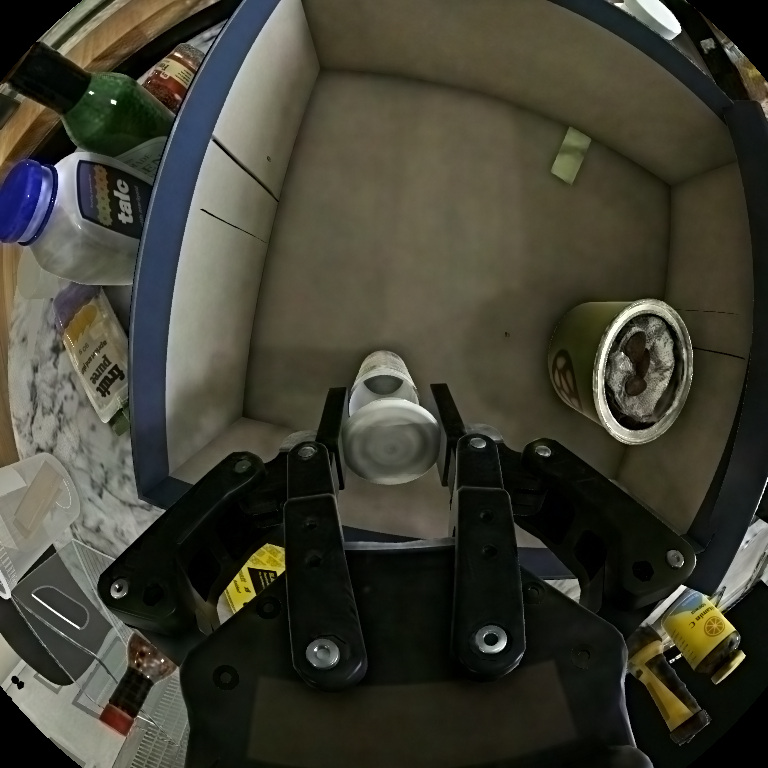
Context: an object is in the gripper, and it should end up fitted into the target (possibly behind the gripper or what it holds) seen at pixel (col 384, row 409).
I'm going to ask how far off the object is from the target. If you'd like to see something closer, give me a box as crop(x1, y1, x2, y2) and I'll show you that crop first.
crop(310, 350, 460, 500)
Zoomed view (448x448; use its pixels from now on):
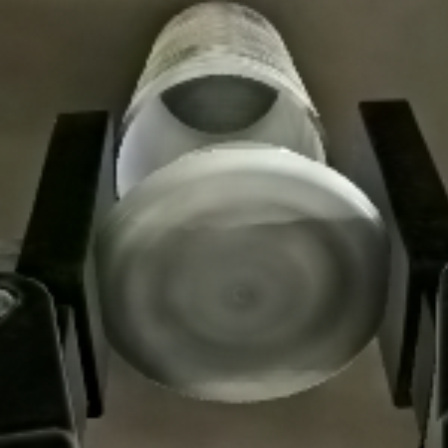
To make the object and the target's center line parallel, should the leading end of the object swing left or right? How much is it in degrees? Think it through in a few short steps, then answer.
Leading end at (238,239)
10 mm back along its center line: (242,290)
If it were straight, that would be at (241,269)
The difference has a component of 0.7 px right
At about 8.9 px/mm, that's 0.7 / 8.9 = 0.1 mm
Its back end leans asin(0.1 / 10) = 1° that way, so its leading end points left
So: Right, 1°
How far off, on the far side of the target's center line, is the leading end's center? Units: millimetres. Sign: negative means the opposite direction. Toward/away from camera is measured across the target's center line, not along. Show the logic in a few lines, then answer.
Leading end at (238,239), target at (221,178)
Gap along the axis ≈ 11.8 mm
Pushed straight in, it lands at (236,209)
Its miss has a component of 32.0 px away from the camera
Scale that way ≈ 7.24 px/mm
Offset = 32.0 / 7.24 = 4.4 mm
So: 4.4
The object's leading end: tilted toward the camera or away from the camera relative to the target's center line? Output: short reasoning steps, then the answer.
If it were straight, the object would be seen about 20° from end-on
It's seen about 35° from end-on
Its back end leans 35 - 20 = 15° away from the camera, so its leading end points toward the camera
So: Toward
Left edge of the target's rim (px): (115,183)
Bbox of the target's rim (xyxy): [115, 74, 327, 276]
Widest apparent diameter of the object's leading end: 225 px
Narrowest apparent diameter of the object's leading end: 183 px
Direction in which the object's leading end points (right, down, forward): [-0.03, -0.46, 0.89]
